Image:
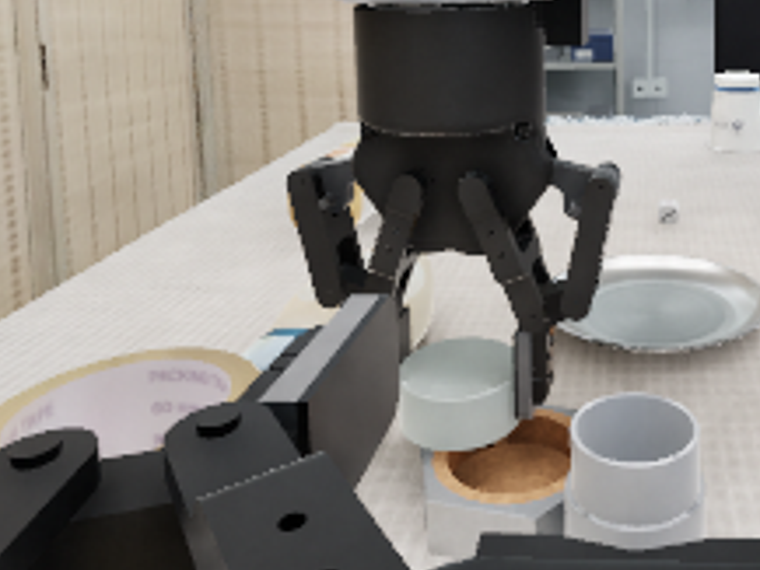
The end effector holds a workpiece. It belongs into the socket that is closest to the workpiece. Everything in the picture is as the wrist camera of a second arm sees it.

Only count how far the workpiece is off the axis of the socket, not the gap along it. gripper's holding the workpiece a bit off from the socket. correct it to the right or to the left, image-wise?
to the right
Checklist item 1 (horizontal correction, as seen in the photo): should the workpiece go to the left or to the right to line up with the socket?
Right
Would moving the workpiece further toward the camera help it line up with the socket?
Yes
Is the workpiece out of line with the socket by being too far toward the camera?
No
